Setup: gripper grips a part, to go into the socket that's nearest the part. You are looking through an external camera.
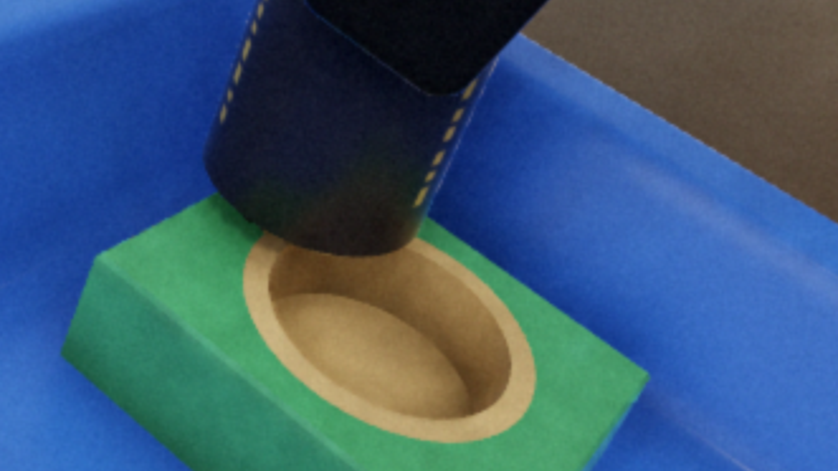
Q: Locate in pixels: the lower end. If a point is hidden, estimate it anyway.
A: (311, 184)

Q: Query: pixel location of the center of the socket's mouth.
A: (391, 318)

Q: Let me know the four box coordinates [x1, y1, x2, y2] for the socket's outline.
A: [268, 231, 510, 418]

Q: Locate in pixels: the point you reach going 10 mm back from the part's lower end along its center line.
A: (336, 123)

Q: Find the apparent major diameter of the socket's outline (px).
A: 264

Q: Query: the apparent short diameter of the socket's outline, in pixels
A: 155

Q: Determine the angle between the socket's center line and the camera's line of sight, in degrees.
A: 54

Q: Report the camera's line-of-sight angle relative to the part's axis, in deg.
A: 57

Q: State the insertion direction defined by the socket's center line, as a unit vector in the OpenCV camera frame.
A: [-0.34, 0.84, 0.41]

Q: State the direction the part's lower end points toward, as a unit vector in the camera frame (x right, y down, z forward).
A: [-0.32, 0.85, 0.42]

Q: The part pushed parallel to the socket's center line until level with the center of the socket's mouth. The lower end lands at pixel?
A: (303, 202)

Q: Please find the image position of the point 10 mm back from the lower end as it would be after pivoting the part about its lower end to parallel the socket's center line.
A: (338, 123)

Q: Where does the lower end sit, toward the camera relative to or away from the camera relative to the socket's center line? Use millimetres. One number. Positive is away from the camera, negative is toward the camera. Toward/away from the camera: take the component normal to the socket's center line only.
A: +14.4

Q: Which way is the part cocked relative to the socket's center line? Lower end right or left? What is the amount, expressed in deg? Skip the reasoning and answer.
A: 2 degrees right
